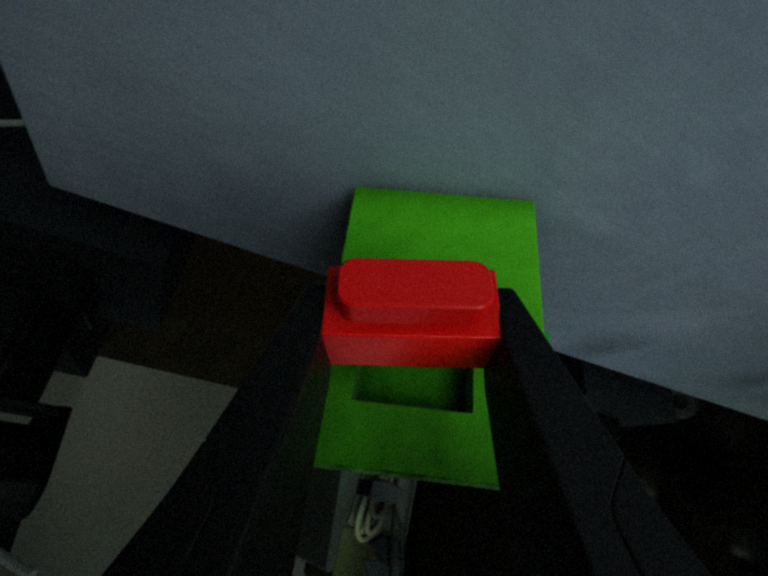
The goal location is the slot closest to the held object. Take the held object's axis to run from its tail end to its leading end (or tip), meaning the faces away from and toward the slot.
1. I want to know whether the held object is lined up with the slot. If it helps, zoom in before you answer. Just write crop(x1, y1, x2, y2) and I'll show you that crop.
crop(270, 190, 560, 480)
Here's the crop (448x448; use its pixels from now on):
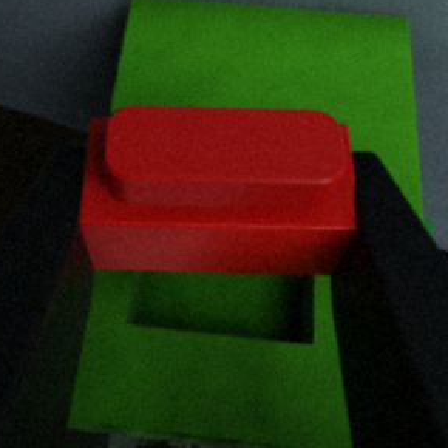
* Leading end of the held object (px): (211, 223)
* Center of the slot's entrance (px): (222, 290)
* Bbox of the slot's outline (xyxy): [125, 239, 314, 345]
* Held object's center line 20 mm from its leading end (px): (219, 150)
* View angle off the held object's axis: 24°
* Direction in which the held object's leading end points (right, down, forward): [0.00, 0.51, 0.86]
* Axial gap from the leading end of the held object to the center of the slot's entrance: 33.6 mm
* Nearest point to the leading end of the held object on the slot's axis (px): (236, 227)
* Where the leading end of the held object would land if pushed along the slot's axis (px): (203, 287)
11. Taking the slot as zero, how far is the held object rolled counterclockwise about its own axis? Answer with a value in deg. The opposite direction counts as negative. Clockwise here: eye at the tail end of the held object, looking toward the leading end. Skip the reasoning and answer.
5
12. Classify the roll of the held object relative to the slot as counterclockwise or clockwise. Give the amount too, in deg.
Counterclockwise, 5°
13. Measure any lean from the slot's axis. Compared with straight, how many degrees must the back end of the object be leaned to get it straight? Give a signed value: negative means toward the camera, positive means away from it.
-3°
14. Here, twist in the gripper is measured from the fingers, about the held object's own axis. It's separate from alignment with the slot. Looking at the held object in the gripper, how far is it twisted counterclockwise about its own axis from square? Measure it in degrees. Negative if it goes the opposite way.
1
